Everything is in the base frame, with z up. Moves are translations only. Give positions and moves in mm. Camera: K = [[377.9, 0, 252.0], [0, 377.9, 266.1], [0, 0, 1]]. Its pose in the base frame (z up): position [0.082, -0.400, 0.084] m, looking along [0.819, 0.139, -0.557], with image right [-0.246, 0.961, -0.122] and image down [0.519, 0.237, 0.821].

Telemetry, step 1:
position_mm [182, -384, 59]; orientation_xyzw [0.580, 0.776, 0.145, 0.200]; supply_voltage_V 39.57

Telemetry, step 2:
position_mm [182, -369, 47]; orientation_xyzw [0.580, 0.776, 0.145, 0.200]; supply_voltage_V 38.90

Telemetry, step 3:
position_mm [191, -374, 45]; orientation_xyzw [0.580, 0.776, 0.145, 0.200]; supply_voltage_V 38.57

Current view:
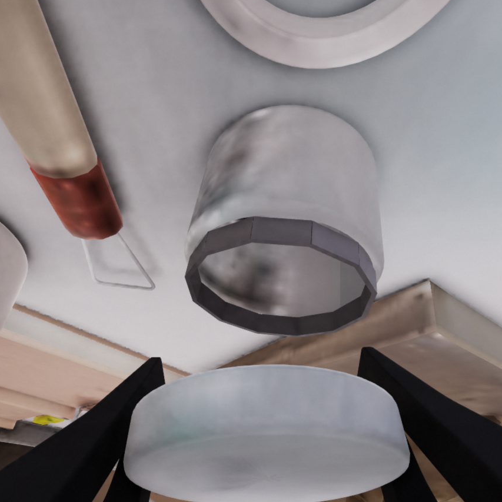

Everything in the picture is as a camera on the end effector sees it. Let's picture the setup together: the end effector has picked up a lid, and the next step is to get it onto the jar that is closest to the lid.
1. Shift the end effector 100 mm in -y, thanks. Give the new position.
[191, -474, 45]
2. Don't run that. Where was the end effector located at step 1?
[182, -384, 59]
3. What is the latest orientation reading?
[0.580, 0.776, 0.145, 0.200]
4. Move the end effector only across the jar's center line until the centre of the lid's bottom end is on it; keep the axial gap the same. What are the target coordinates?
[192, -374, 45]
